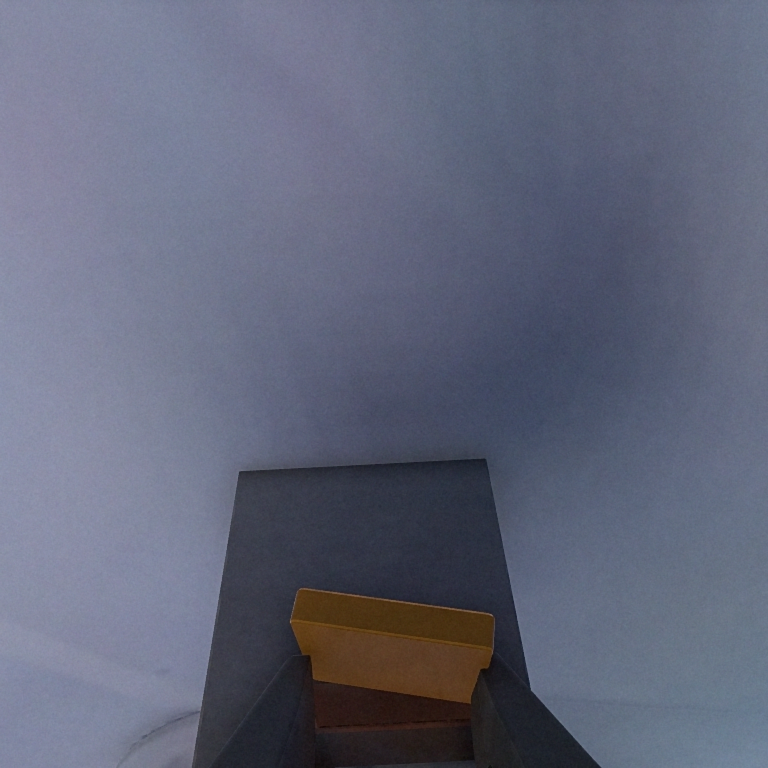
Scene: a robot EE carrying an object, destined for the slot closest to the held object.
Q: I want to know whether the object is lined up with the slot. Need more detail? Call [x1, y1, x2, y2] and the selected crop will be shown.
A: [230, 398, 600, 768]
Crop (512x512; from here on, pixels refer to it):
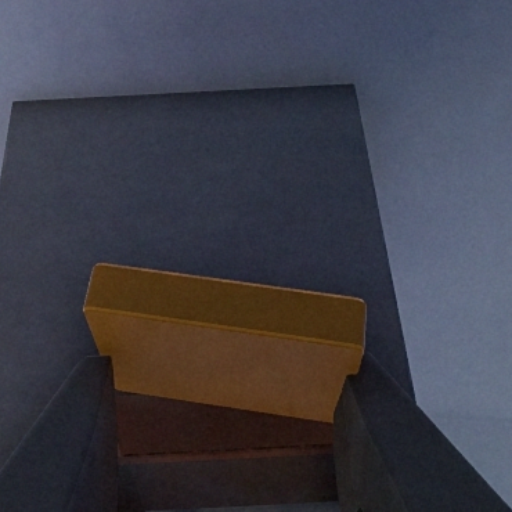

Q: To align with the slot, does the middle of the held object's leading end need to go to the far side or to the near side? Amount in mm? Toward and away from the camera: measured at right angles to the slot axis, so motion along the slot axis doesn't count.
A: 2.4 mm to the near side

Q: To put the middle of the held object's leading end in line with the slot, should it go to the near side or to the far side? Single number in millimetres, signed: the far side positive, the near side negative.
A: -2.4

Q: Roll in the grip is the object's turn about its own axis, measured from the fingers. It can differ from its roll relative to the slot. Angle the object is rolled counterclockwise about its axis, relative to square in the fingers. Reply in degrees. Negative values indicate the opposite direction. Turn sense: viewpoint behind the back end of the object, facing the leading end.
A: -10

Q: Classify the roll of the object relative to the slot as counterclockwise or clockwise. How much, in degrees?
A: 11 degrees clockwise

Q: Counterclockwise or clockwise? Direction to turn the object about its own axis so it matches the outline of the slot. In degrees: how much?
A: 11 degrees counterclockwise

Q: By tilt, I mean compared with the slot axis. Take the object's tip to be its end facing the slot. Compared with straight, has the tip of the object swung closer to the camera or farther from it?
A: farther
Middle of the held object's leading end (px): (229, 385)
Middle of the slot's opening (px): (231, 419)
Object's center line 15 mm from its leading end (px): (226, 342)
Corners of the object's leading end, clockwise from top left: (121, 348), (346, 381), (343, 425), (112, 390)
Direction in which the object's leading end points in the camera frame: [0.03, 0.62, 0.79]
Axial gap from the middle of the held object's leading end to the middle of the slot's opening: 3.2 mm
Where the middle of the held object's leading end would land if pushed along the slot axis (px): (230, 399)
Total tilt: 11 degrees
